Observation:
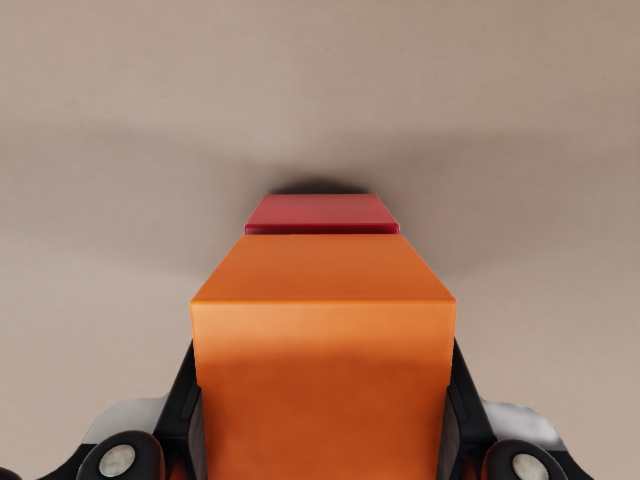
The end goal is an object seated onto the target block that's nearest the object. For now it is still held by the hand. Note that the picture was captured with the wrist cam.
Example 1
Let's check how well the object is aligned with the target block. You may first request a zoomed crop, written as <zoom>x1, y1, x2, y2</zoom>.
<zoom>160, 180, 460, 480</zoom>
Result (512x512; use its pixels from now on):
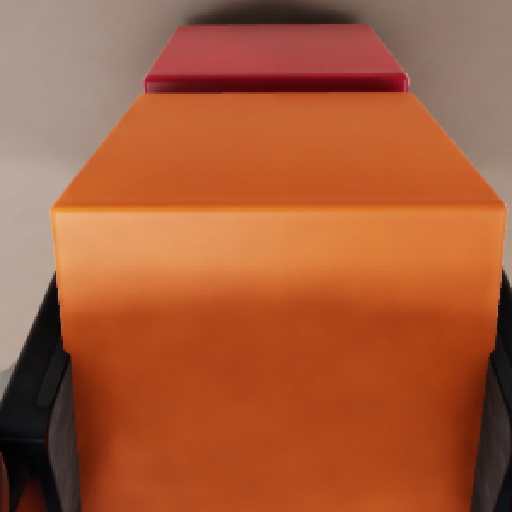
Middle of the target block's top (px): [276, 198]
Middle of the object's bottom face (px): [276, 218]
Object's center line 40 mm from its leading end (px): [278, 352]
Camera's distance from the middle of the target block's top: 12.6 cm
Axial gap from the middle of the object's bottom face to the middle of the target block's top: 2.7 mm
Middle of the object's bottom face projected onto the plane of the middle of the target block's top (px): [276, 212]

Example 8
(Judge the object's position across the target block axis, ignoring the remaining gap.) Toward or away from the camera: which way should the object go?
Toward the camera

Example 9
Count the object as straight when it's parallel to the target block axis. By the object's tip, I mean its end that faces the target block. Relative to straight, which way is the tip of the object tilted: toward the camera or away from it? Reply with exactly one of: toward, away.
away

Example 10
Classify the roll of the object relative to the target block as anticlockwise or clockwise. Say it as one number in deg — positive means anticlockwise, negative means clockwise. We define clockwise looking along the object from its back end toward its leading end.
0

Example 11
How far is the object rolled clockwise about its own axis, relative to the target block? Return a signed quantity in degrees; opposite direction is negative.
0

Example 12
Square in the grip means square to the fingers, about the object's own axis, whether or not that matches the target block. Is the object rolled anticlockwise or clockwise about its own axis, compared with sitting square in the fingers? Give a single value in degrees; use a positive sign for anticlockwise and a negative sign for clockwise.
1
